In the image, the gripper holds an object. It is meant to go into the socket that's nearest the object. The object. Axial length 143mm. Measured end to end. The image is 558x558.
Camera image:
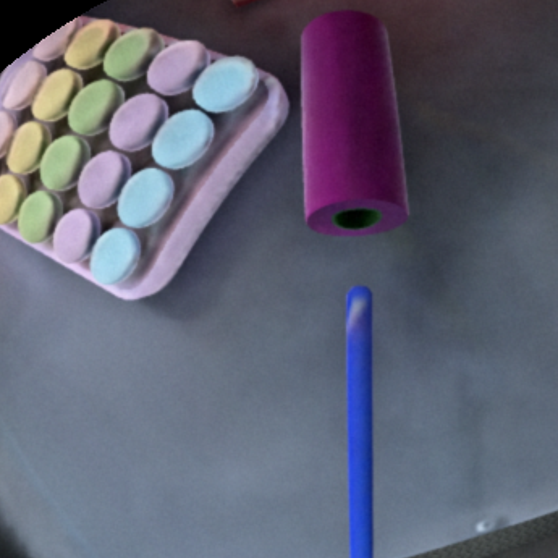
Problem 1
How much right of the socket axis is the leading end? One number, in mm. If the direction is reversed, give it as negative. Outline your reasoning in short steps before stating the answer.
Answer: Leading end at (359, 286), socket at (357, 219)
Gap along the axis ≈ 12.8 mm
Pushed straight in, it lands at (356, 235)
Its miss has a component of 2.2 px left
Scale that way ≈ 4.68 px/mm
Offset = 2.2 / 4.68 = 0.5 mm
Answer: -0.5

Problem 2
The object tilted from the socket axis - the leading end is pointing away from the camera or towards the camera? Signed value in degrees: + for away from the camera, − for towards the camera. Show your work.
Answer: If it were straight, the object would be seen about 77° from end-on
It's seen about 76° from end-on
Its tail end leans 77 - 76 = 1° towards the camera, so its leading end points away from the camera
Answer: +1

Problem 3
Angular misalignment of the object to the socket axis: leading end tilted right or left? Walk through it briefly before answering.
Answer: Leading end at (359, 286)
50 mm back along its center line: (361, 500)
If it were straight, that would be at (374, 499)
The difference has a component of 13.1 px left
At about 4.19 px/mm, that's 13.1 / 4.19 = 3.1 mm
Its tail end leans asin(3.1 / 50) = 4° that way, so its leading end points right
Answer: right

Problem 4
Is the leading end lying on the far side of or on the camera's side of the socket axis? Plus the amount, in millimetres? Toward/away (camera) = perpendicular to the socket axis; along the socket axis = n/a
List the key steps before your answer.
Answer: Leading end at (359, 286), socket at (357, 219)
Gap along the axis ≈ 12.8 mm
Pushed straight in, it lands at (356, 235)
Its miss has a component of 15.7 px away from the camera
Scale that way ≈ 1.59 px/mm
Offset = 15.7 / 1.59 = 9.9 mm
Answer: 9.9 mm to the far side
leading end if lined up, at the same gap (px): (361, 275)
